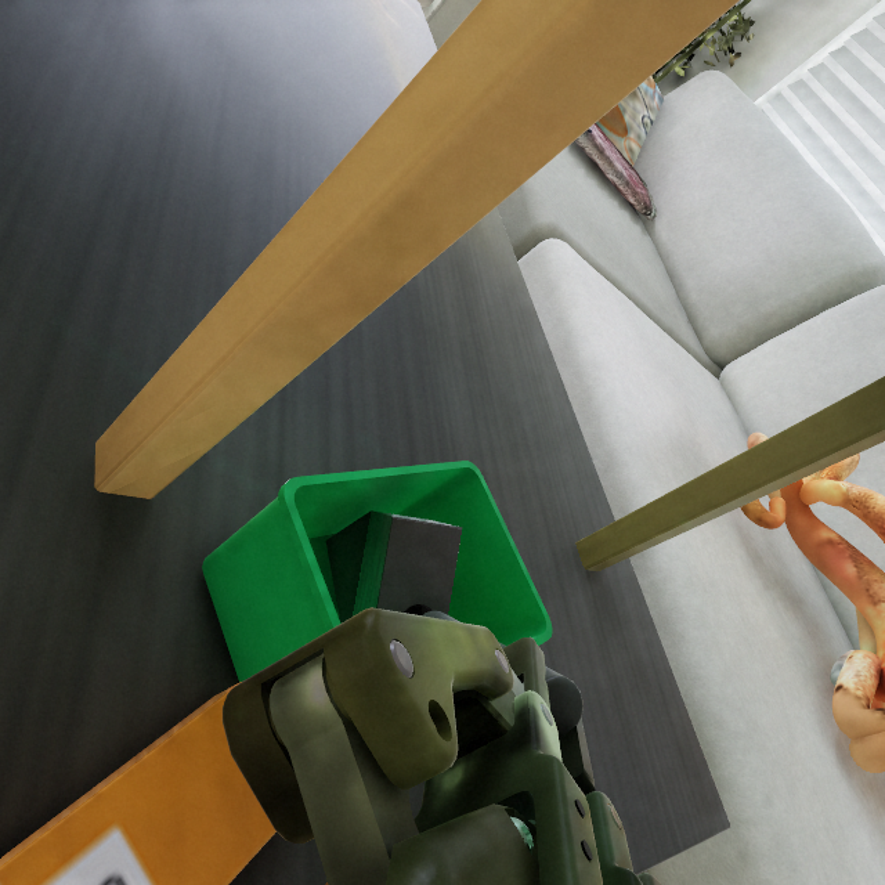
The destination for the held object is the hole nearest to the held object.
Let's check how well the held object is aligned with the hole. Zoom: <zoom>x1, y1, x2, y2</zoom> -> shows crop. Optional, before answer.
<zoom>340, 530, 480, 670</zoom>
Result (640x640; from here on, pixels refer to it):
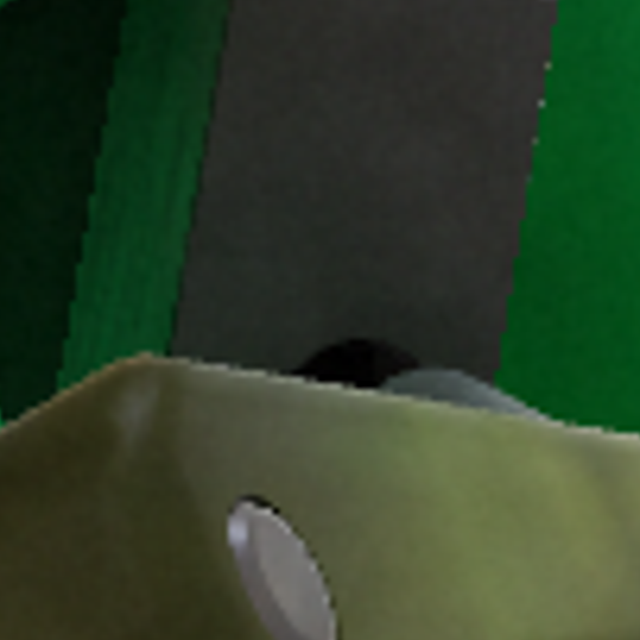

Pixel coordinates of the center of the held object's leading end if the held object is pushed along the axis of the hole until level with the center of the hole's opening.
x=344, y=392

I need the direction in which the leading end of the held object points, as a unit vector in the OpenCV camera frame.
[-0.32, 0.08, 0.94]

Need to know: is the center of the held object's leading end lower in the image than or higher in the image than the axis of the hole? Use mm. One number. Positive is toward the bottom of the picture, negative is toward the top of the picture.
-3.4

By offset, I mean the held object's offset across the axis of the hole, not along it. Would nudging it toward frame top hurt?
Yes

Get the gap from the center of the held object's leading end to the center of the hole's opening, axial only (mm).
26.5 mm

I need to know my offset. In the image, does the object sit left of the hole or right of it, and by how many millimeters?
Left of it, 1.4 mm

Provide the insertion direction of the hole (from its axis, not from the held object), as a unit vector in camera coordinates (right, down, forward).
[-0.30, 0.05, 0.95]

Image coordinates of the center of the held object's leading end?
x=422, y=454

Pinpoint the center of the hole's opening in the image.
x=358, y=427

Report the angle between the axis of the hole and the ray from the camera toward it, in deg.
20.0 degrees
